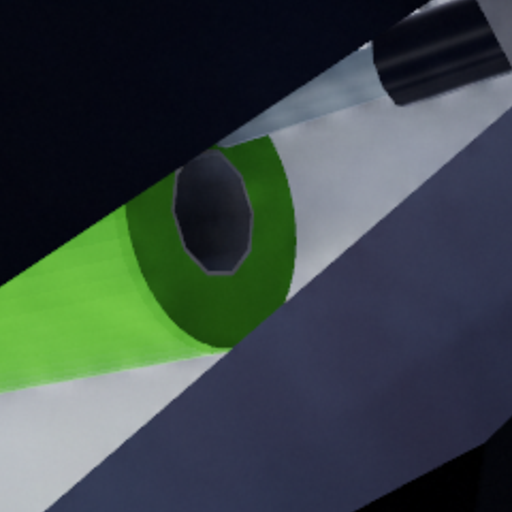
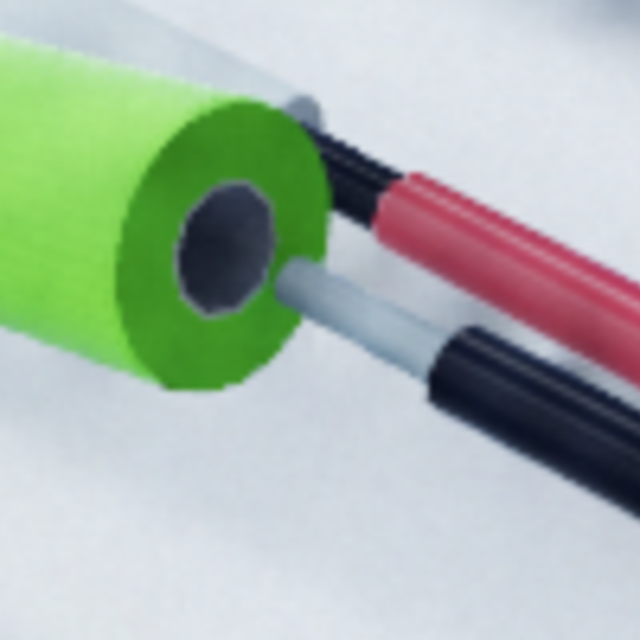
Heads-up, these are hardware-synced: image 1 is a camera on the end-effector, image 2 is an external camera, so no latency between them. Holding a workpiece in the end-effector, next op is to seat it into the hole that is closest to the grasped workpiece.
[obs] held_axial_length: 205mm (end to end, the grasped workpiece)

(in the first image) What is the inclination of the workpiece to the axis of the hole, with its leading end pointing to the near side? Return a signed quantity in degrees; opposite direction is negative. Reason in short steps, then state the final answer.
Leading end at (218, 125)
10 mm back along its center line: (392, 66)
If it were straight, that would be at (380, 85)
The difference has a component of 18.9 px to the far side
At about 11.52 px/mm, that's 18.9 / 11.52 = 1.6 mm
Its back end leans asin(1.6 / 10) = 9° that way, so its leading end points to the near side
Answer: +9
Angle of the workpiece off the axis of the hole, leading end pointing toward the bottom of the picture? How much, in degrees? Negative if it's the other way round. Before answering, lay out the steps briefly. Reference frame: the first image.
Leading end at (218, 125)
10 mm back along its center line: (392, 66)
If it were straight, that would be at (380, 85)
The difference has a component of 16.1 px toward the top of the picture
At about 21.01 px/mm, that's 16.1 / 21.01 = 0.8 mm
Its back end leans asin(0.8 / 10) = 5° that way, so its leading end points toward the bottom of the picture
Answer: +5
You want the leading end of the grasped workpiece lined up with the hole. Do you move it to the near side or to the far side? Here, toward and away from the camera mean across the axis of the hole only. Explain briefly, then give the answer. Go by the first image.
The first image: leading end at (218, 125), hole at (213, 212)
The second image: leading end at (292, 280), hole at (226, 249)
Let g be the gap along the axis, d the offset away from the first image's camera, and s the offset downward in the first image
s ≈ -4.1 mm
In the first image it looks 1.1 mm out along the axis: 0.79 g + 0.61 d + 0.01 s = 1.1
In the second image it looks 0.5 mm across the axis (down is positive): 0.98 d + 0.18 s = 0.5
Solving: g = 0.5 mm, d = 1.3 mm
Answer: near side
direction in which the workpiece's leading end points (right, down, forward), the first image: [-0.86, 0.33, 0.39]
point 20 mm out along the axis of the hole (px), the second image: (575, 358)
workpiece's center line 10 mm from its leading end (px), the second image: (456, 368)
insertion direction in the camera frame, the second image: [-0.65, -0.30, 0.70]
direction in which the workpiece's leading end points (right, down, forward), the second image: [-0.67, -0.45, 0.59]
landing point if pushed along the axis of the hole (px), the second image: (283, 278)
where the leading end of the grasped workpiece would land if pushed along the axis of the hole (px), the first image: (210, 127)
